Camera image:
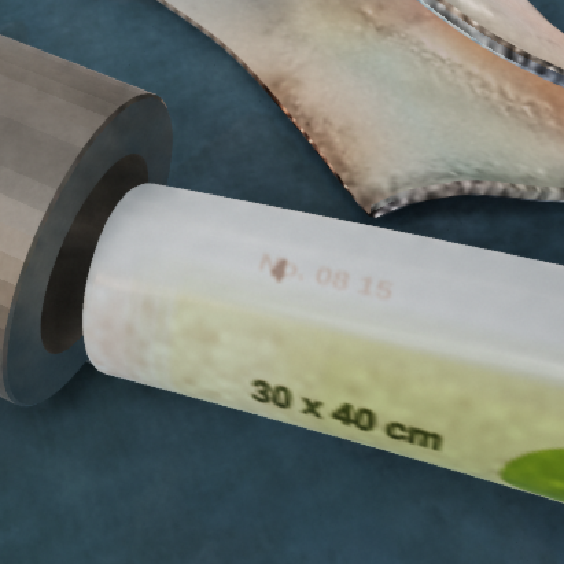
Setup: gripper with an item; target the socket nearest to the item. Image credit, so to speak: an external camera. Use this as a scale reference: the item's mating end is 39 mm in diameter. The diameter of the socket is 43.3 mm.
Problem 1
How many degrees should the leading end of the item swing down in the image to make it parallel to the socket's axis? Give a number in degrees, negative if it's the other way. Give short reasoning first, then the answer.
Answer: Leading end at [121, 276]
50 mm back along its center line: [375, 339]
If it were straight, that would be at [360, 384]
The difference has a component of 46.6 px up in the image
At about 5.51 px/mm, that's 46.6 / 5.51 = 8.5 mm
Its back end leans asin(8.5 / 50) = 10° that way, so its leading end points down in the image
So: -10

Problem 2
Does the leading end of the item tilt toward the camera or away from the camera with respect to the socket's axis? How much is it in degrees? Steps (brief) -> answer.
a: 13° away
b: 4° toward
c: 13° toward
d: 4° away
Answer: If it were straight, the item would be seen about 74° from end-on
It's seen about 70° from end-on
Its back end leans 74 - 70 = 4° toward the camera, so its leading end points away from the camera
So: d
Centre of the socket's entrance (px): [97, 255]
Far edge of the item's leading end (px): [149, 287]
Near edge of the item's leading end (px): [87, 263]
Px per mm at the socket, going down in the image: 5.0
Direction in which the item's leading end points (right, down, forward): [-0.92, -0.23, 0.33]
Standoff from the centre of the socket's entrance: 6.4 mm
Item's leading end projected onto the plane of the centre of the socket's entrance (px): [93, 264]
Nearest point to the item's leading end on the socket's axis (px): [126, 268]
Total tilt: 11°
